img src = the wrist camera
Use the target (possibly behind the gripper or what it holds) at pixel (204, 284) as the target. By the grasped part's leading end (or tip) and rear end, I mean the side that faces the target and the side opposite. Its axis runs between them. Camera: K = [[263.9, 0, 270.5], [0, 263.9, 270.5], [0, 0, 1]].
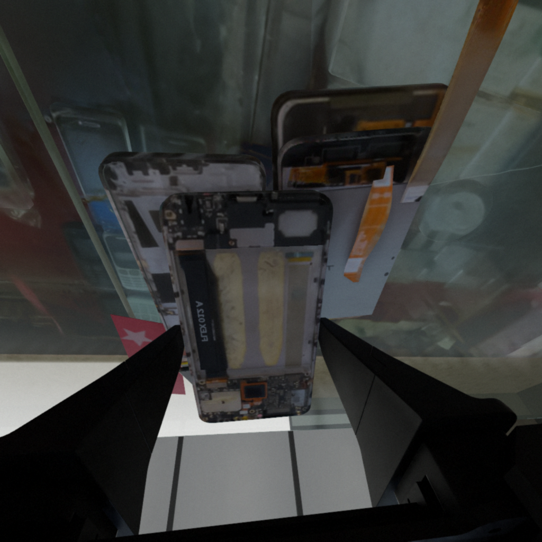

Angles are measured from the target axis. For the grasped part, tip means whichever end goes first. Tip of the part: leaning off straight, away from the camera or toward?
Away

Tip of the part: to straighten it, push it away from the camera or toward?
Toward

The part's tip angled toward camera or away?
away

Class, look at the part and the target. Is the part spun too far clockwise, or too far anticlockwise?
anticlockwise

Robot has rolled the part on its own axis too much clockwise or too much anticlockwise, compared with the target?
anticlockwise

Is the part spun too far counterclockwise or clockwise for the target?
Counterclockwise

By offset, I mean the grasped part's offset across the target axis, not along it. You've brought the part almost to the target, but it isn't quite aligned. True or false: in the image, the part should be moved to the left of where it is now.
True

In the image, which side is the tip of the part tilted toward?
Right
